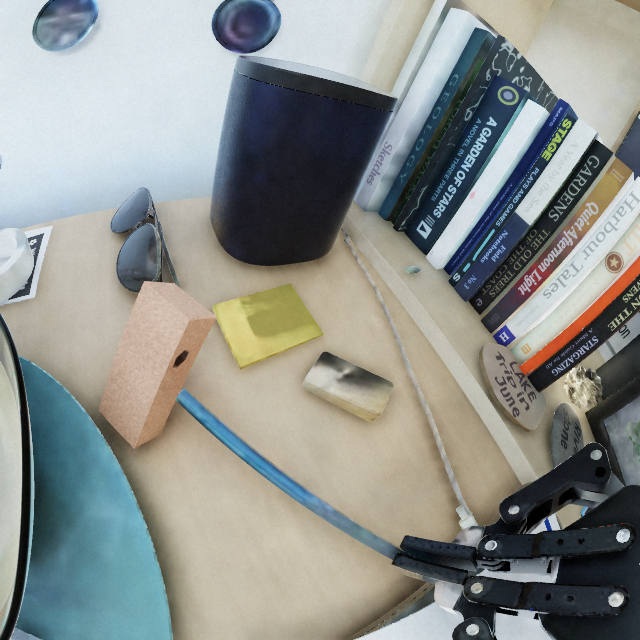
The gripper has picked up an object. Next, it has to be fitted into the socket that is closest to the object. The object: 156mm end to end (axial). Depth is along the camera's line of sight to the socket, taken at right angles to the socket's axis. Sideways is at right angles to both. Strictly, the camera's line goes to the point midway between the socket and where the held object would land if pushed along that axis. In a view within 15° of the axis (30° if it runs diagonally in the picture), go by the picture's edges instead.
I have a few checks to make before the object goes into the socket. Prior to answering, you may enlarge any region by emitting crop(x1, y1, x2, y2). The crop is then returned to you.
crop(120, 310, 240, 430)
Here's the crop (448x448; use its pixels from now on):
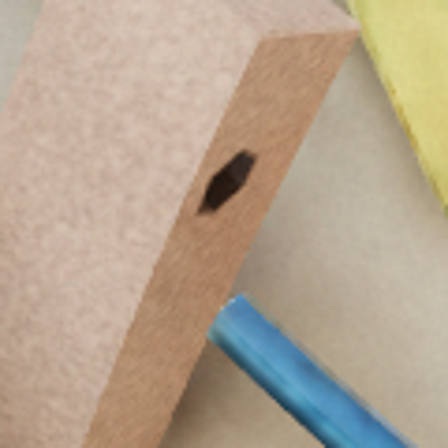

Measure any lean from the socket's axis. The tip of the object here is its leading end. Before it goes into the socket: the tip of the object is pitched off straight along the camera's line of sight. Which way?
Toward the lens

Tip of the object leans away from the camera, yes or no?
No

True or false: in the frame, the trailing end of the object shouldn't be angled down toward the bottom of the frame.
True

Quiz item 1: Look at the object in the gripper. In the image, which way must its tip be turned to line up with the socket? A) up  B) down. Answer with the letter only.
B
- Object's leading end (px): (226, 311)
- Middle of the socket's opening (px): (227, 181)
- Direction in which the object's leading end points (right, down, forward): [-0.77, -0.63, 0.06]
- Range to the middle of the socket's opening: 14.6 cm
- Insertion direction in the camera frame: [-0.82, -0.55, 0.14]
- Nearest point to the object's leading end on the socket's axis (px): (280, 227)
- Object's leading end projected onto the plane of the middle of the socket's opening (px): (175, 265)
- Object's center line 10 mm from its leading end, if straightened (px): (286, 363)
